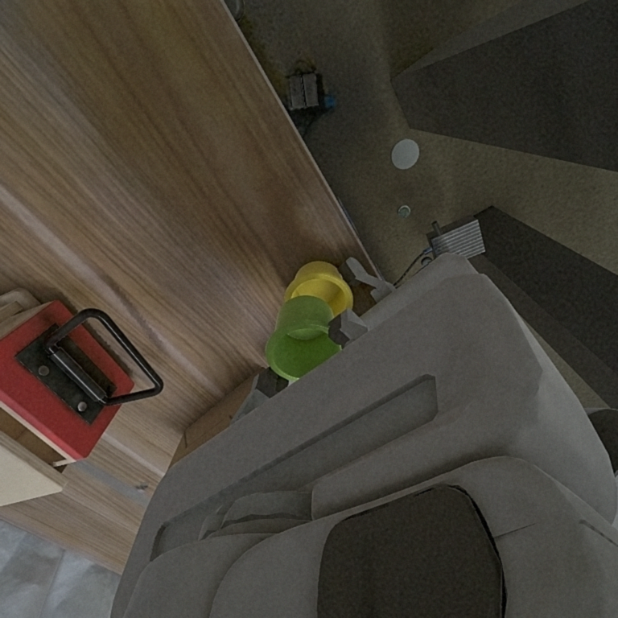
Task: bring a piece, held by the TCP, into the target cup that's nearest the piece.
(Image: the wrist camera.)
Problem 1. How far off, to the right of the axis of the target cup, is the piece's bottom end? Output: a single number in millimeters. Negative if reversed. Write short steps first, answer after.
Leading end at (305, 318), target cup at (318, 304)
Gap along the axis ≈ 29.1 mm
Pushed straight in, it lands at (306, 297)
Its miss has a component of 12.0 px left
Scale that way ≈ 1.27 px/mm
Offset = 12.0 / 1.27 = 9.4 mm
Answer: -9.4
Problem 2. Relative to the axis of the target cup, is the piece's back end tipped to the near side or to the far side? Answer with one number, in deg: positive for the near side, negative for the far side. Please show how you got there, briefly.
If it were straight, the piece would be seen about 34° from end-on
It's seen about 37° from end-on
Its back end leans 37 - 34 = 3° to the far side, so its leading end points to the near side
Answer: -3
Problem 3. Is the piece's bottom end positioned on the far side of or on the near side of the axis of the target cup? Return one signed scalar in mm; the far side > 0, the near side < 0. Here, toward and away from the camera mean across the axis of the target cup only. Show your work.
Leading end at (305, 318), target cup at (318, 304)
Gap along the axis ≈ 29.1 mm
Pushed straight in, it lands at (306, 297)
Its miss has a component of 6.0 px to the near side
Scale that way ≈ 1.09 px/mm
Offset = 6.0 / 1.09 = 5.5 mm
Answer: -5.5
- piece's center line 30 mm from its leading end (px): (306, 347)
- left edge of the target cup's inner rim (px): (290, 303)
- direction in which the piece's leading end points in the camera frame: [-0.03, -0.58, 0.81]
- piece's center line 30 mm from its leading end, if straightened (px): (303, 344)
